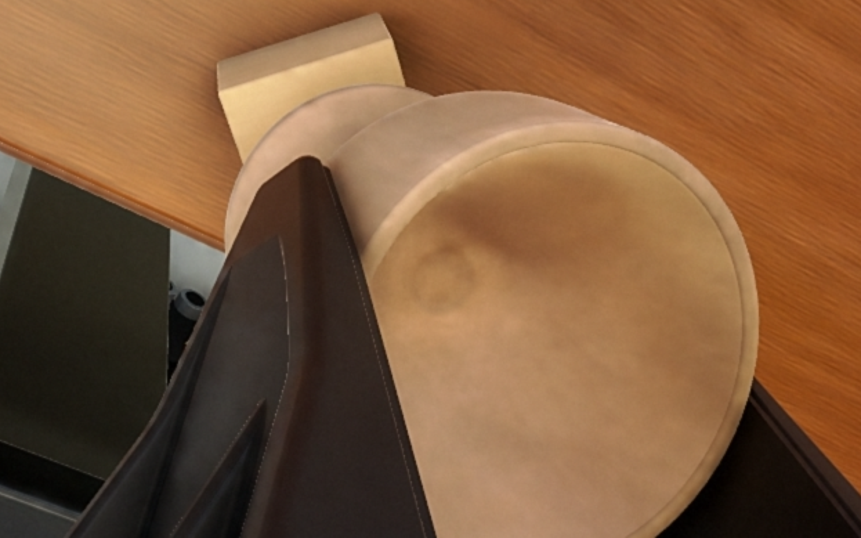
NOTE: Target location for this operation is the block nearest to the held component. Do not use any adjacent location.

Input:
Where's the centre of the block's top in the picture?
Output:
(329,143)

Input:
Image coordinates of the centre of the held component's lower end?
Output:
(365,226)

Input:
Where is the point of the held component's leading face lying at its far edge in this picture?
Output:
(407,353)

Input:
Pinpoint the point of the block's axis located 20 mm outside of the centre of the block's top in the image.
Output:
(344,197)

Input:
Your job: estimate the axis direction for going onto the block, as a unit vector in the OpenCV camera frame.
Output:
[-0.13, -0.36, 0.92]

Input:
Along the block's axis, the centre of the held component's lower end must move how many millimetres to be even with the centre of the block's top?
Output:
25.5 mm

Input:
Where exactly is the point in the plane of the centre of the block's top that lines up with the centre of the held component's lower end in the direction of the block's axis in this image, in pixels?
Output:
(343,153)

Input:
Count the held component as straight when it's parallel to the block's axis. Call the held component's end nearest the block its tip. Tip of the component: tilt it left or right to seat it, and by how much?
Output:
Right by 14°

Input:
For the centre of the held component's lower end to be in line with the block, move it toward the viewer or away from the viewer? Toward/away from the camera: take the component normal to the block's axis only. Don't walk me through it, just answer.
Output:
Toward

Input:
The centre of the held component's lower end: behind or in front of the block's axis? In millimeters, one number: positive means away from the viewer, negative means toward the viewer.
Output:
2.4

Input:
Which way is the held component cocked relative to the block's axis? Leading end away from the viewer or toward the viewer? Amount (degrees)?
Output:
10 degrees away

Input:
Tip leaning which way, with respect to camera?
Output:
Away from the camera.
